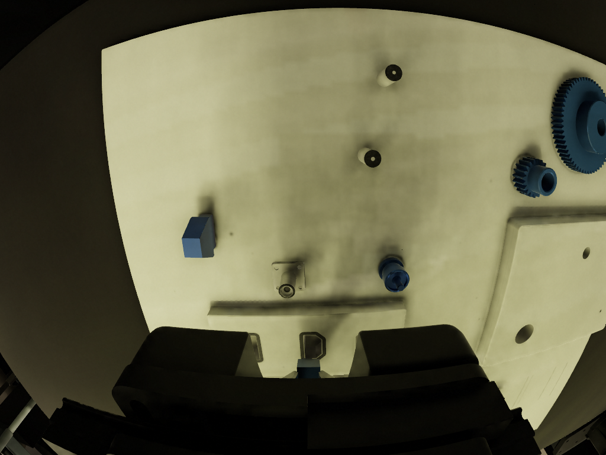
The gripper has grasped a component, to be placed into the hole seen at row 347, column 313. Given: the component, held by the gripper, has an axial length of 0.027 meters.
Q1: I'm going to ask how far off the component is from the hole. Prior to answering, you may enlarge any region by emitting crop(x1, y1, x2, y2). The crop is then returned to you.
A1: crop(260, 310, 370, 420)
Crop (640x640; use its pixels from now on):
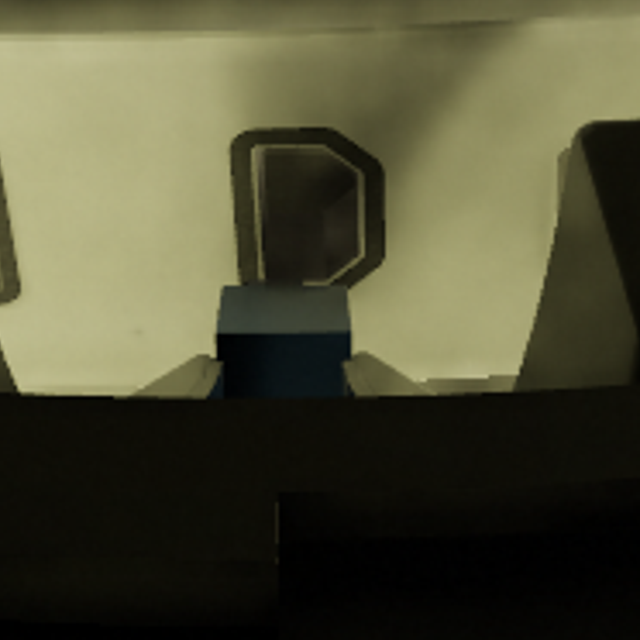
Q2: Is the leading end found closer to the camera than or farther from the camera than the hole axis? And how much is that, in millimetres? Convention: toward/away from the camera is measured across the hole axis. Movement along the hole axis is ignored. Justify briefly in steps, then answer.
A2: Leading end at (285,353), hole at (309,218)
Gap along the axis ≈ 7.3 mm
Pushed straight in, it lands at (286,306)
Its miss has a component of 88.0 px farther from the camera
Scale that way ≈ 6.84 px/mm
Offset = 88.0 / 6.84 = 12.9 mm
=> 12.9 mm farther
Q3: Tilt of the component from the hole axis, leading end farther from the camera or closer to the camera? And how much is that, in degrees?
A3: 28° farther
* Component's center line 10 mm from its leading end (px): (285,383)
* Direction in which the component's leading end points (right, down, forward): [0.02, 0.17, 0.99]
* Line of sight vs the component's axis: 17°
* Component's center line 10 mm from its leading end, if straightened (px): (285,422)
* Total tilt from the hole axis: 28°
